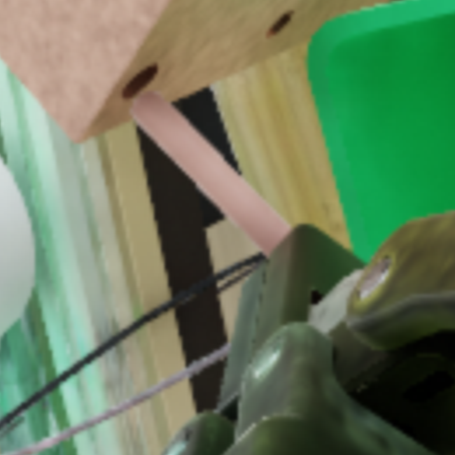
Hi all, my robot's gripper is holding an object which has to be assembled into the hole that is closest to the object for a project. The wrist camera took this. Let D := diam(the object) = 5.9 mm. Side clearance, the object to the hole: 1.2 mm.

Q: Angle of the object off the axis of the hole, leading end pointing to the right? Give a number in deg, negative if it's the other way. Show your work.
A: Leading end at (139, 98)
30 mm back along its center line: (265, 228)
If it were straight, that would be at (263, 230)
The difference has a component of 3.3 px to the right
At about 6.33 px/mm, that's 3.3 / 6.33 = 0.5 mm
Its rear end leans asin(0.5 / 30) = 1° that way, so its leading end points to the left
Answer: -1
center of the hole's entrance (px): (139, 82)
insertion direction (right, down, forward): [-0.67, -0.67, 0.34]
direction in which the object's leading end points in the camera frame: [-0.68, -0.65, 0.35]
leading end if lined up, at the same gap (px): (150, 93)
